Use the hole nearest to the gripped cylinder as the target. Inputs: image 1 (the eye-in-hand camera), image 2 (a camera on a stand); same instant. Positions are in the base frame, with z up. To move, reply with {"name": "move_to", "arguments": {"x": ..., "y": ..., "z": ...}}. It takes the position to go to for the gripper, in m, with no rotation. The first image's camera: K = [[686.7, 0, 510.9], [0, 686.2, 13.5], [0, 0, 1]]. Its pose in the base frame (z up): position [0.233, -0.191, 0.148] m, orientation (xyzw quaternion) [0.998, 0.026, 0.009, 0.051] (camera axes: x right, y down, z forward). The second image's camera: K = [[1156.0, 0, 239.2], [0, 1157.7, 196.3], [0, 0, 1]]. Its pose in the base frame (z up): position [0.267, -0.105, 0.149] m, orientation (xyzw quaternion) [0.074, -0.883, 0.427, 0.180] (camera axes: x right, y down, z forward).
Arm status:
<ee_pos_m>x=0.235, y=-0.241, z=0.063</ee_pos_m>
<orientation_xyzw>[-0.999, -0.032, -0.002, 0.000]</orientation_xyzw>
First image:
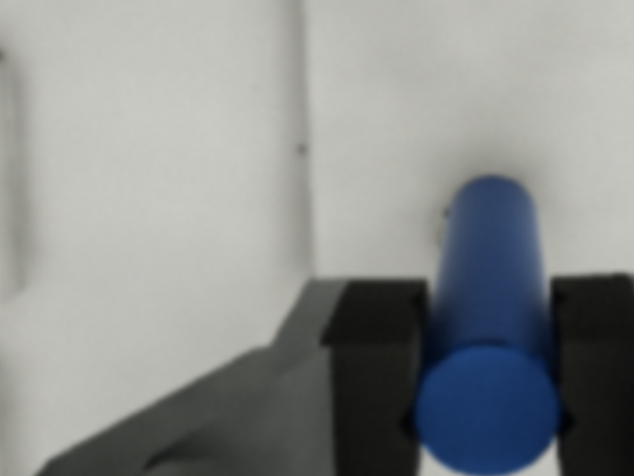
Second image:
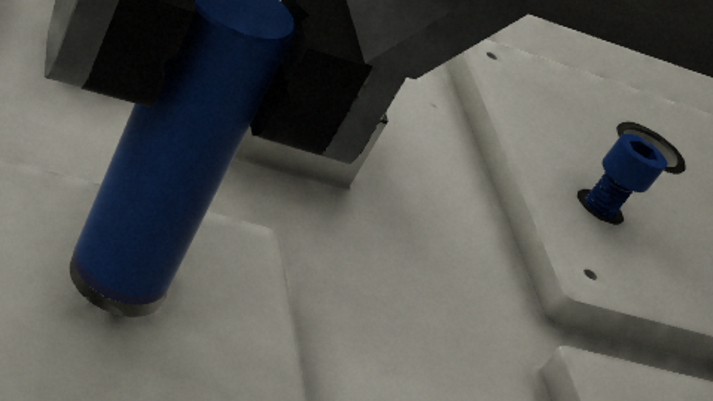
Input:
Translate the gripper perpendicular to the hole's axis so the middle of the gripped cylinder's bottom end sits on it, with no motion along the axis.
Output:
{"name": "move_to", "arguments": {"x": 0.233, "y": -0.248, "z": 0.063}}
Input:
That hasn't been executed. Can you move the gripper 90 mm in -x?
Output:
{"name": "move_to", "arguments": {"x": 0.145, "y": -0.241, "z": 0.063}}
